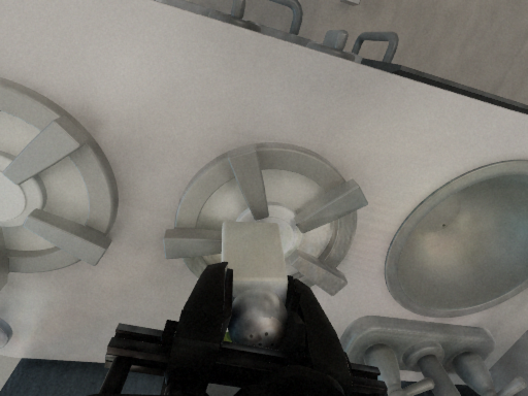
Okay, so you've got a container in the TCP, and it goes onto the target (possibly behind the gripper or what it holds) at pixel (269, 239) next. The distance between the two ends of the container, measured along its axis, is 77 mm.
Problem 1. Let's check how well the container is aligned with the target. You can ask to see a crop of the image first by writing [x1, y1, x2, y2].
[110, 130, 370, 390]
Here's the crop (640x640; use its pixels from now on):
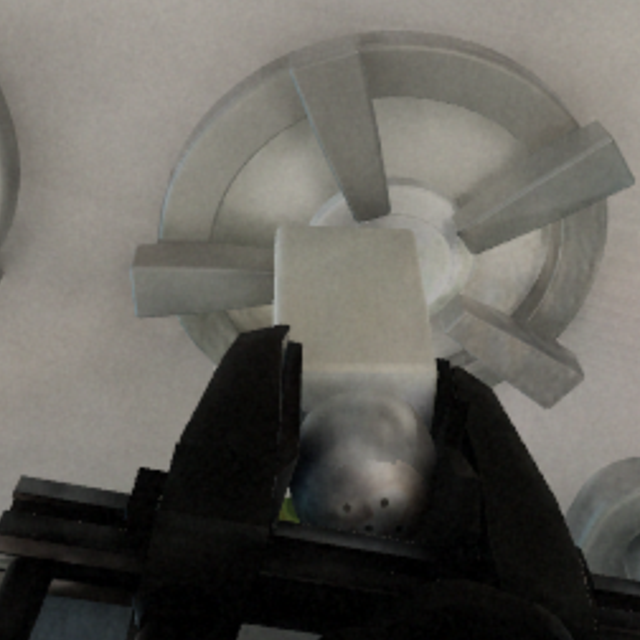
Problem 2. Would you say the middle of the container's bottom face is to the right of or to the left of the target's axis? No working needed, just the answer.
Left
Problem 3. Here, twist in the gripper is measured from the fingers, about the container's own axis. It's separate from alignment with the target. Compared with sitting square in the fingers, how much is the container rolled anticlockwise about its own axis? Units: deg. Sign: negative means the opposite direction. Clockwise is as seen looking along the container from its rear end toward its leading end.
12
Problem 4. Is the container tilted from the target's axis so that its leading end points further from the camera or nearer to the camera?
Further
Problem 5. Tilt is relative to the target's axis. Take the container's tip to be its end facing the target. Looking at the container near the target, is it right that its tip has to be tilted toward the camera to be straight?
Yes
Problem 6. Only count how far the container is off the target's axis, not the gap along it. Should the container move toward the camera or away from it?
away
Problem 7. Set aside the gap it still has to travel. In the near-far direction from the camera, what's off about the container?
It's too near the camera.
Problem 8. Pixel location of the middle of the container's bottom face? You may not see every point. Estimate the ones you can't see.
(343, 288)
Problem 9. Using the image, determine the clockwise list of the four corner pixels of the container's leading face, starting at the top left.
(276, 223), (416, 228), (404, 348), (272, 345)
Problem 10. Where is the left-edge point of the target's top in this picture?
(328, 279)
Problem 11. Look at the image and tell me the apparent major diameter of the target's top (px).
126
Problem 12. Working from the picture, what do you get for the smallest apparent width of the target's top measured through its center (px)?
101
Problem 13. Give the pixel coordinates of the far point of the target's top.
(397, 318)
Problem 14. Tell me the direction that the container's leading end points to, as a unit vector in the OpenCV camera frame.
[-0.08, -0.33, 0.94]
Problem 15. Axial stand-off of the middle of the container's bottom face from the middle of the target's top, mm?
18.6 mm
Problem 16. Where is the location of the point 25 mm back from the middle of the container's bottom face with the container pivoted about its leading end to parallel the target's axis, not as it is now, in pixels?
(349, 356)
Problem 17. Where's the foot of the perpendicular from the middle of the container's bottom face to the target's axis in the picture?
(399, 312)
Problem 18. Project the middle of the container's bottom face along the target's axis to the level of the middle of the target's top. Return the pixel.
(339, 246)
